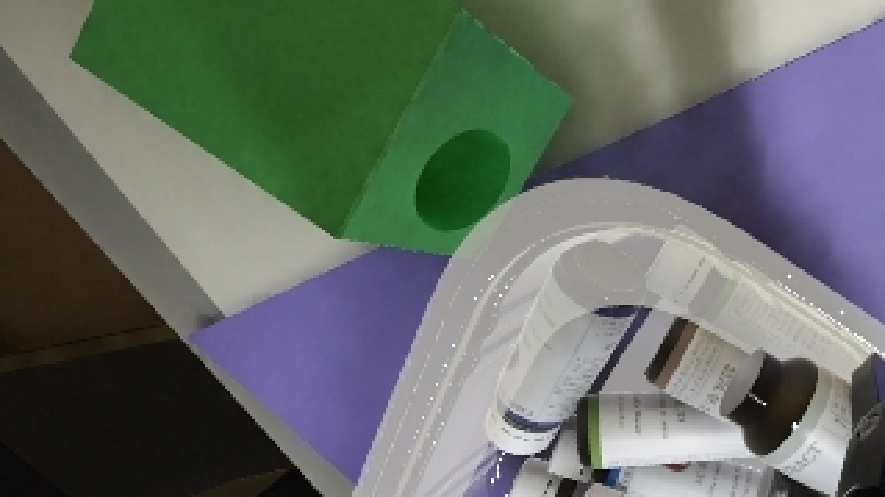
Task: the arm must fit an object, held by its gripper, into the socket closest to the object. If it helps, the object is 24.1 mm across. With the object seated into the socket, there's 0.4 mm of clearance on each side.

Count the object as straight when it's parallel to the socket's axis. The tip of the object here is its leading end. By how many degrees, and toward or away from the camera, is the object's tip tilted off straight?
20 degrees, toward the camera.

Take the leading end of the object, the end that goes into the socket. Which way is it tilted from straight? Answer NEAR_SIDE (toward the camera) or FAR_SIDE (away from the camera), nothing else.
NEAR_SIDE

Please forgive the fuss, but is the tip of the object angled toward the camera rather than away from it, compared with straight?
Yes

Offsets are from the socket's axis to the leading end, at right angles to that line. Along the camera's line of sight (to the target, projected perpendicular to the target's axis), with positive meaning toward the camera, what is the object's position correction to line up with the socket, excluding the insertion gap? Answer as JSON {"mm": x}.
{"mm": -14}
